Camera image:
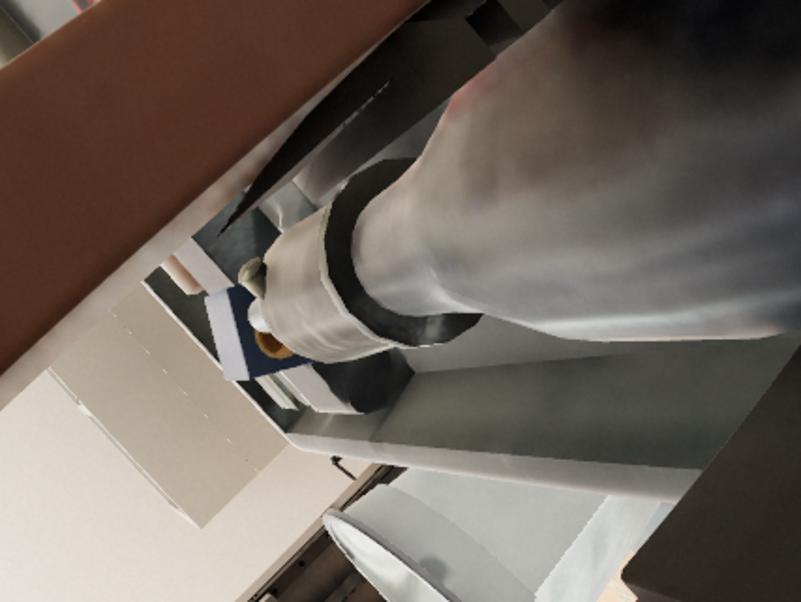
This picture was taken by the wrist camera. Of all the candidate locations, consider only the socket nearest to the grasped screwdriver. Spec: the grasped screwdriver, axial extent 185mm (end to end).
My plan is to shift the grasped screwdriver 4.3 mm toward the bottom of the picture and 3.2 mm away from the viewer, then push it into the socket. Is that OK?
Yes. It's already straight, so go ahead.
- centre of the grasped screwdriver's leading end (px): (265, 314)
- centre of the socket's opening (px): (279, 332)
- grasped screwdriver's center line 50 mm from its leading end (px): (344, 285)
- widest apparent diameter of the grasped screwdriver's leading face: 36 px
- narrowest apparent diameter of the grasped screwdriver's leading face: 34 px
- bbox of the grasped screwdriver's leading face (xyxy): [247, 297, 282, 332]
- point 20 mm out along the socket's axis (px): (306, 326)
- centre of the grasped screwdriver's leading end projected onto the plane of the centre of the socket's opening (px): (260, 316)
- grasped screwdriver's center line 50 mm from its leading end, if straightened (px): (343, 291)
